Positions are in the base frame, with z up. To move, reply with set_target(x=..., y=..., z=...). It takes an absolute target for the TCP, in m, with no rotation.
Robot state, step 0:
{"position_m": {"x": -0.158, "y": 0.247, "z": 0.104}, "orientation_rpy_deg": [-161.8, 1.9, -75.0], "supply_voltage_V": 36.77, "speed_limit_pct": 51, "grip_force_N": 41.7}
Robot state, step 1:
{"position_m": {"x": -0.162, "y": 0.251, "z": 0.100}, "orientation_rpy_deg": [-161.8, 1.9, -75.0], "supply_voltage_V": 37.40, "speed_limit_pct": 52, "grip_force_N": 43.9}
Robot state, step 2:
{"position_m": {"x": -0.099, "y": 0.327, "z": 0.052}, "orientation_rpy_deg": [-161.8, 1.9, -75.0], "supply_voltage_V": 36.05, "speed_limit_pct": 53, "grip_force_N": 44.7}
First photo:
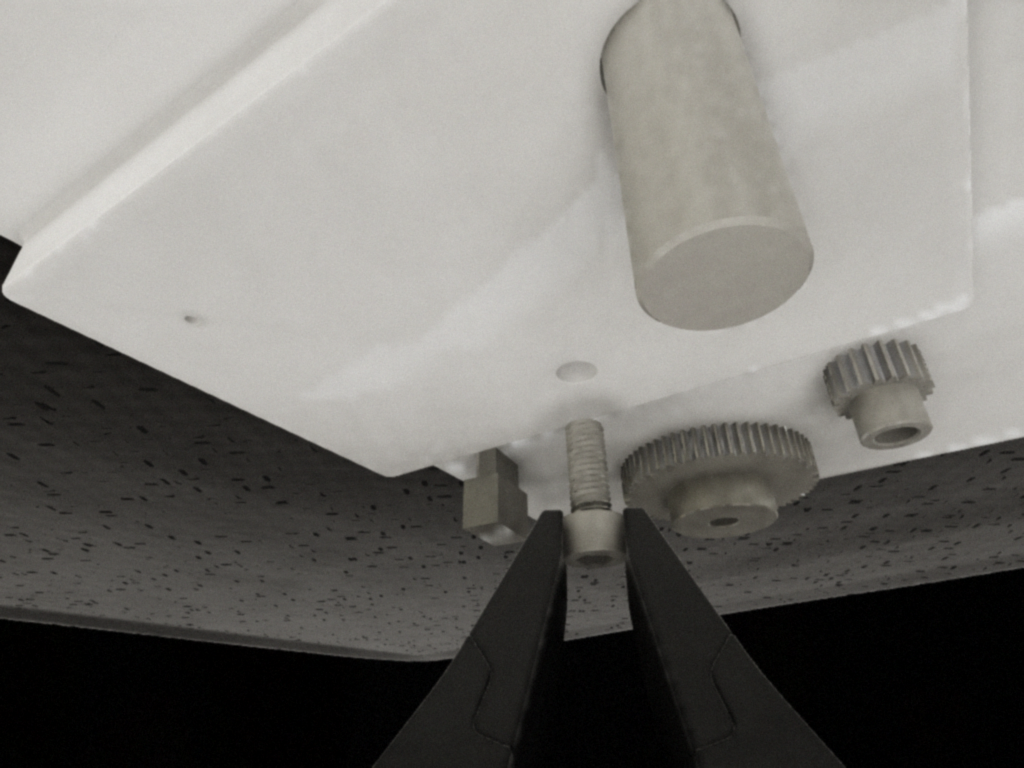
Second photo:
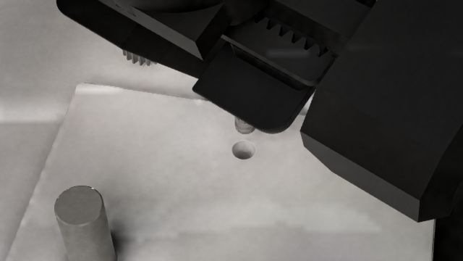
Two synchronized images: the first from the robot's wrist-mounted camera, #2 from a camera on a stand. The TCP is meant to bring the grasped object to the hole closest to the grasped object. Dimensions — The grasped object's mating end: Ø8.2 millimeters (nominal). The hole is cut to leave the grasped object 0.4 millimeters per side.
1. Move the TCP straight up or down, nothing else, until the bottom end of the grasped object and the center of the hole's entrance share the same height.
set_target(x=-0.099, y=0.327, z=0.039)

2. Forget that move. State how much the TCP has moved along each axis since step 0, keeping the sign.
{"x": 0.059, "y": 0.080, "z": -0.052}

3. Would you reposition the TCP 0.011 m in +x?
set_target(x=-0.088, y=0.327, z=0.052)
